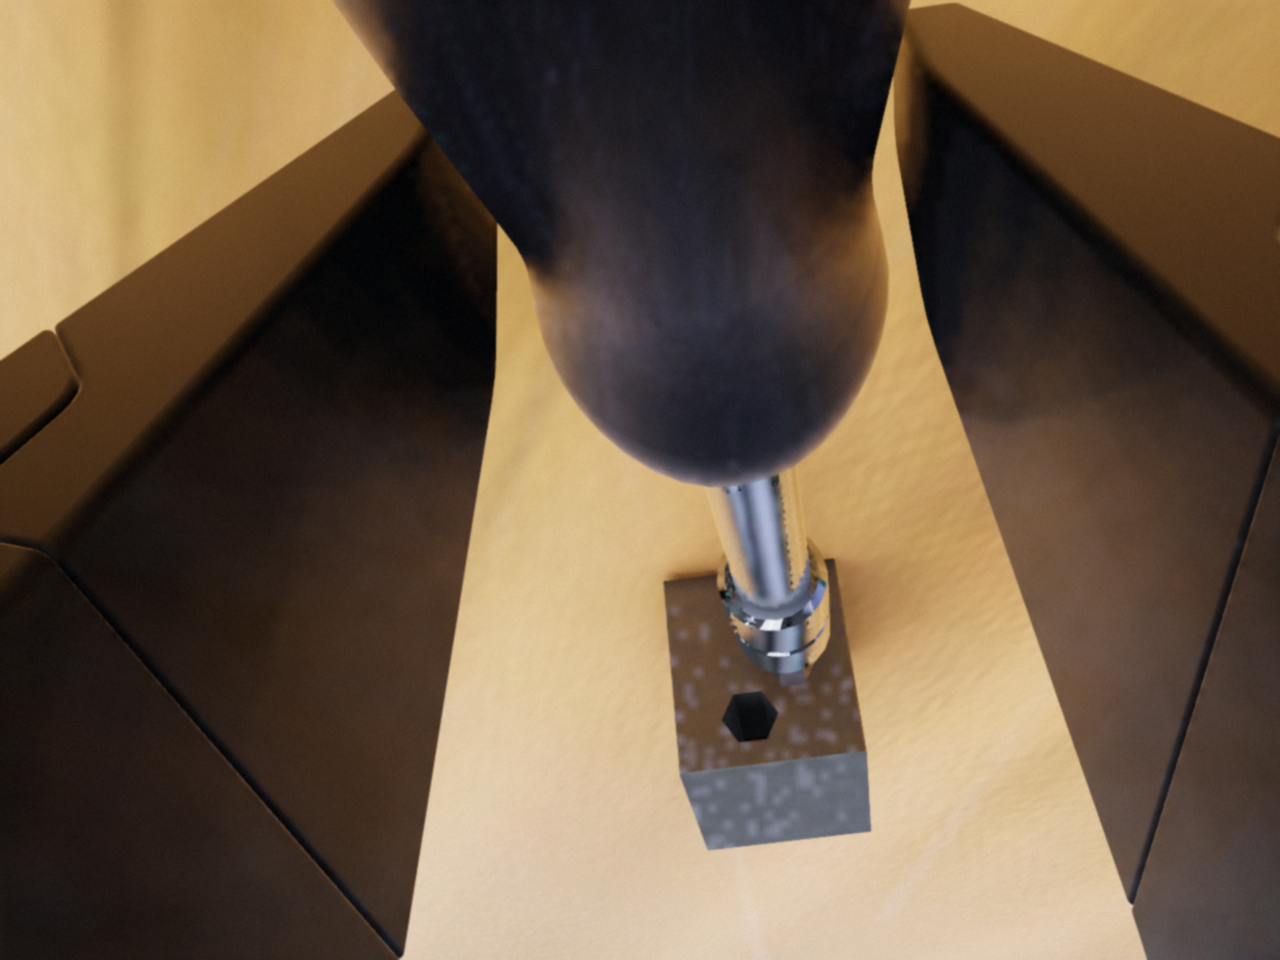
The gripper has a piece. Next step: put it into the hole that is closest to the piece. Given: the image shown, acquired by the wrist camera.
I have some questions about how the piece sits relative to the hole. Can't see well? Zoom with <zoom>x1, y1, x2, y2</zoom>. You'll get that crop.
<zoom>660, 510, 970, 820</zoom>
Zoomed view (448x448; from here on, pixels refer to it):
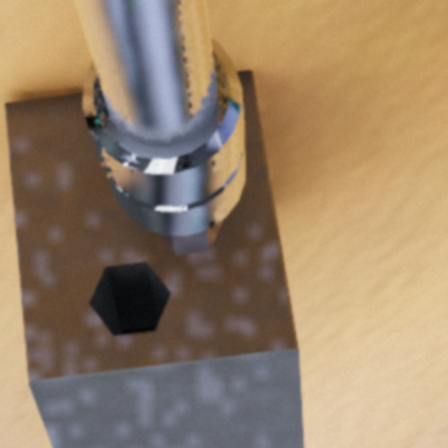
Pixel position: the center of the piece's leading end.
x=189, y=226
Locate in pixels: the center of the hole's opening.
x=130, y=298
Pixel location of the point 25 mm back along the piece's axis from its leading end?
x=176, y=163
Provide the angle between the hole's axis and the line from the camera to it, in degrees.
23 deg
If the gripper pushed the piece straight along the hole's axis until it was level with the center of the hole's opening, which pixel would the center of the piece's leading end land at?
x=199, y=288
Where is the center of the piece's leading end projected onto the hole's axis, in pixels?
x=115, y=237
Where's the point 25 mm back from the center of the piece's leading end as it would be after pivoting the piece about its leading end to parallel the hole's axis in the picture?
x=172, y=113
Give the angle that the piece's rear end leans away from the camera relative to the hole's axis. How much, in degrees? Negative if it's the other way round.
-11
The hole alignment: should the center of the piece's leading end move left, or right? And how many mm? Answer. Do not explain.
left, 8 mm
